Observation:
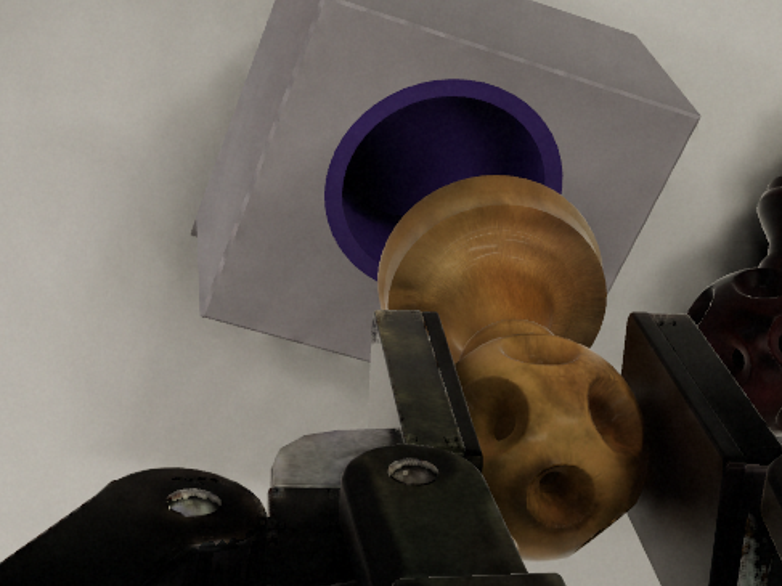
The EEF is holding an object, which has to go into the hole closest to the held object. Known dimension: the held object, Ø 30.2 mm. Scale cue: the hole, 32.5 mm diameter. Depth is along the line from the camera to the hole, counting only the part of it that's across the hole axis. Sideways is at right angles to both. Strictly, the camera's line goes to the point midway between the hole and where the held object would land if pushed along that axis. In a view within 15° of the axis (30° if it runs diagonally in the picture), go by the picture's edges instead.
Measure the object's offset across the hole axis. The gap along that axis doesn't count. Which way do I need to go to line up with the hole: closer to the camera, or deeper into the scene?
Deeper into the scene.

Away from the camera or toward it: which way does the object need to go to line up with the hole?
away

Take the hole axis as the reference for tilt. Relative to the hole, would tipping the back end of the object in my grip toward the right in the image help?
Yes

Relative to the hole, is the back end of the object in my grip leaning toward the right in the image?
No

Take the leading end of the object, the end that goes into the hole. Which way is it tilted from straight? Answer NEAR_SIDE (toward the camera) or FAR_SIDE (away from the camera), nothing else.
FAR_SIDE

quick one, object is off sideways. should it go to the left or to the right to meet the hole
to the left

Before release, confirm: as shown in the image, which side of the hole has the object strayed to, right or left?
Right
